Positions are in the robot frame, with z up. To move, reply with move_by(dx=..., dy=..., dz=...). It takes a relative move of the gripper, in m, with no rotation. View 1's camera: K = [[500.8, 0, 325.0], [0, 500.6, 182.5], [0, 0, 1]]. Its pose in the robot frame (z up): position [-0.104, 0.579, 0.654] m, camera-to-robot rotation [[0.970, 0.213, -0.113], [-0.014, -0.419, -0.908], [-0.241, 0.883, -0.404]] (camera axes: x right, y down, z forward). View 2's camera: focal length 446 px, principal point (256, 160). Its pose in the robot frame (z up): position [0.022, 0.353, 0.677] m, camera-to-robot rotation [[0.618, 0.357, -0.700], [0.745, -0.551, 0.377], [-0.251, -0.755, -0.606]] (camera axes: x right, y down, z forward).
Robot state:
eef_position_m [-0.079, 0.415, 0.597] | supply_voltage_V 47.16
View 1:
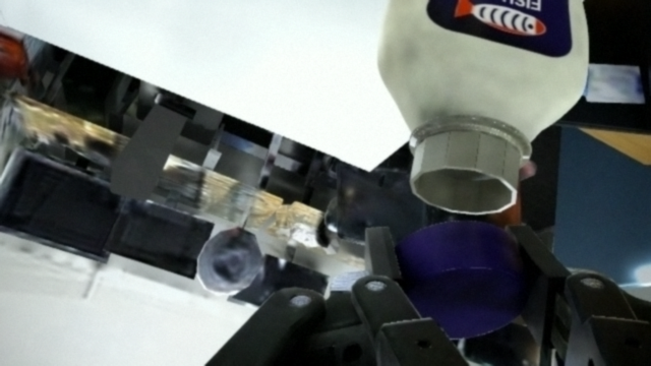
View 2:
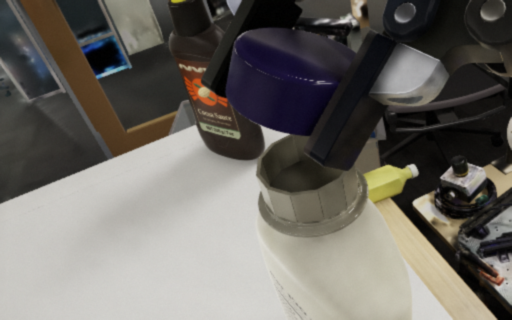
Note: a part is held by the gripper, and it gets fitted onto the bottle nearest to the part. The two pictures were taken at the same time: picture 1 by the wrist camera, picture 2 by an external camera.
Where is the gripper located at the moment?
[-0.079, 0.415, 0.597]
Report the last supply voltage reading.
47.16 V
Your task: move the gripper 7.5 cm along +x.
move_by(dx=0.075, dy=0.000, dz=0.000)
